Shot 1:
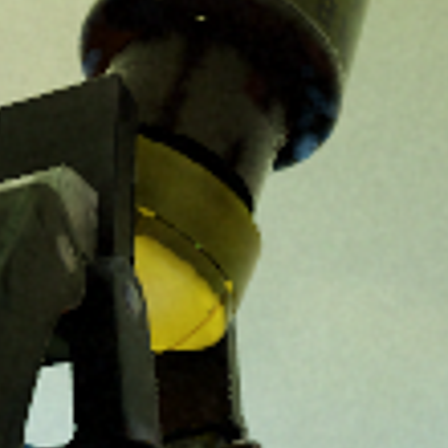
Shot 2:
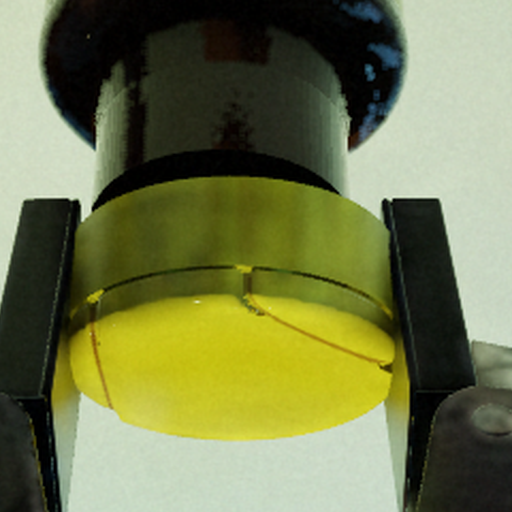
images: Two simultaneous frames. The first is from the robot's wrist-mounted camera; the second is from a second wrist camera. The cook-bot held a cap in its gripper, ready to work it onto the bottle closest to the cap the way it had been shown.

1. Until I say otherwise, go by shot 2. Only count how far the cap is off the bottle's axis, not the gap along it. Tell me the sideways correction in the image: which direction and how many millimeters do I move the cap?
Left, 1.5 mm
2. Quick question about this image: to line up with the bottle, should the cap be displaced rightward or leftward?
It should be displaced leftward.
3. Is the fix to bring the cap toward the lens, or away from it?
Toward the lens, 1.3 mm.
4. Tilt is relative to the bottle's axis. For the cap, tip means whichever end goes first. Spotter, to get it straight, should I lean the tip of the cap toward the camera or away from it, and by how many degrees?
Away from the camera, 6°
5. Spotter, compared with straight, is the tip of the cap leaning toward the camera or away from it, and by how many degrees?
Toward the camera, 6°
